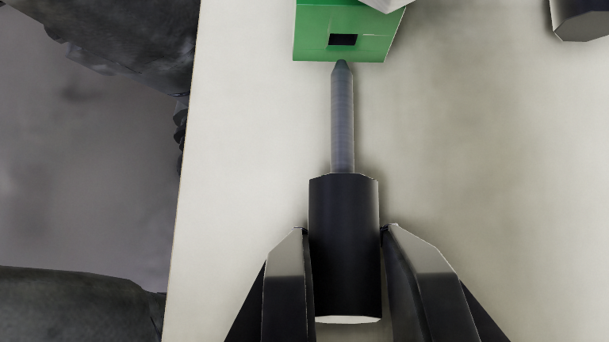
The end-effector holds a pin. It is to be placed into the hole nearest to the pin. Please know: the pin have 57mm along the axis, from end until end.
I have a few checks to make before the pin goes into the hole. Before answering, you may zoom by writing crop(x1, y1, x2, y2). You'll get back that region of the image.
crop(260, 20, 450, 210)
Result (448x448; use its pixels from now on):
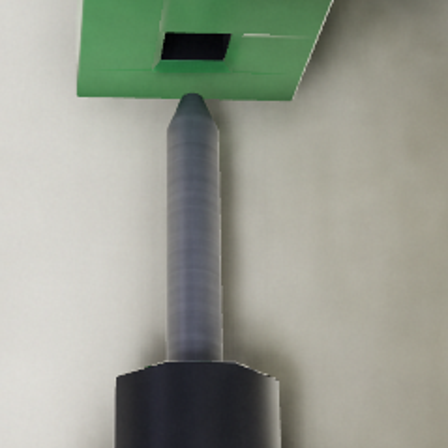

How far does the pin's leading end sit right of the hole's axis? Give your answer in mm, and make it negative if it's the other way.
0

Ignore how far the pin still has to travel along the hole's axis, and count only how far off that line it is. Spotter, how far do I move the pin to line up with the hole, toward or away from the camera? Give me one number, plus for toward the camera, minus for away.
+3 mm

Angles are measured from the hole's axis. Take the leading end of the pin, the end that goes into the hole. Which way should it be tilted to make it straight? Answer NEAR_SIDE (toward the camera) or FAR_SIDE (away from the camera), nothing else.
NEAR_SIDE

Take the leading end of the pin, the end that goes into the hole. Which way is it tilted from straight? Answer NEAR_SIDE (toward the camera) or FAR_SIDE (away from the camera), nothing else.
FAR_SIDE

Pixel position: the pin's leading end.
[191, 95]

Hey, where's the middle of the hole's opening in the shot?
[195, 50]

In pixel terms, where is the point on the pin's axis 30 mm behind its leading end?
[194, 394]

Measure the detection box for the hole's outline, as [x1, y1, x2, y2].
[161, 33, 232, 67]

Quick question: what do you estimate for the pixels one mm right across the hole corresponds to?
10.7

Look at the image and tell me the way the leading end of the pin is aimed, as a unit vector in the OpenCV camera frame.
[0.01, -0.94, 0.34]

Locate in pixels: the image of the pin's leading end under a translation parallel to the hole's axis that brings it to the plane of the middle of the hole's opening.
[191, 63]
